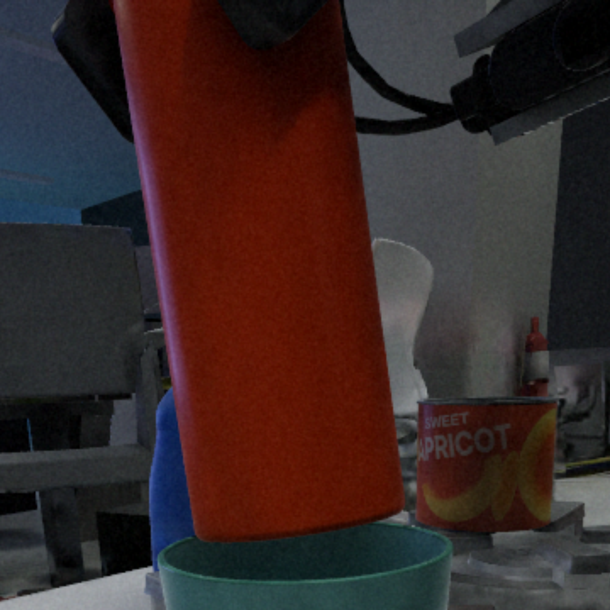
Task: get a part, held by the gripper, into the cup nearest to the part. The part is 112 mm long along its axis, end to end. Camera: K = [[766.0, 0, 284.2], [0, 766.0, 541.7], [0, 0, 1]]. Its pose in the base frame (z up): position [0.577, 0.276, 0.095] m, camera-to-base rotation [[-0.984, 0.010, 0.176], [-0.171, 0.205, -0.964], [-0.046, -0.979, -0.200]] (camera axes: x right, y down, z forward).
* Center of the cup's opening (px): (304, 545)
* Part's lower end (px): (300, 524)
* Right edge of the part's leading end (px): (405, 509)
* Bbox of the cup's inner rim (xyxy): [163, 521, 444, 580]
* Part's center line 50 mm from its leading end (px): (256, 212)
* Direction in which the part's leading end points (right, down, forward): [0.14, 0.98, 0.13]
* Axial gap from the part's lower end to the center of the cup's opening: 3.7 mm
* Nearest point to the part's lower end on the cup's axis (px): (303, 524)
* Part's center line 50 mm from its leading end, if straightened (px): (287, 202)
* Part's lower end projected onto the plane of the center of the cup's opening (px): (301, 546)
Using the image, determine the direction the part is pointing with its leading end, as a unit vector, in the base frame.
[-0.11, 0.05, -0.99]
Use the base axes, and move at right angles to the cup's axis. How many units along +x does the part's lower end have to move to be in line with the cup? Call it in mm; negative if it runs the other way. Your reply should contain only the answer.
-0.4
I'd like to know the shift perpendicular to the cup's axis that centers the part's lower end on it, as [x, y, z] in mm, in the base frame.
[-0.4, -0.3, 0.0]
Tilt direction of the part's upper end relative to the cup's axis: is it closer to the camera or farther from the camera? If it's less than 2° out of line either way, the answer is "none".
Farther
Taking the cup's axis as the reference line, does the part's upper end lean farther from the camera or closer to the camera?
Farther
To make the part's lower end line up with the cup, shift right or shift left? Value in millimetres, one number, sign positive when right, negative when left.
0.4
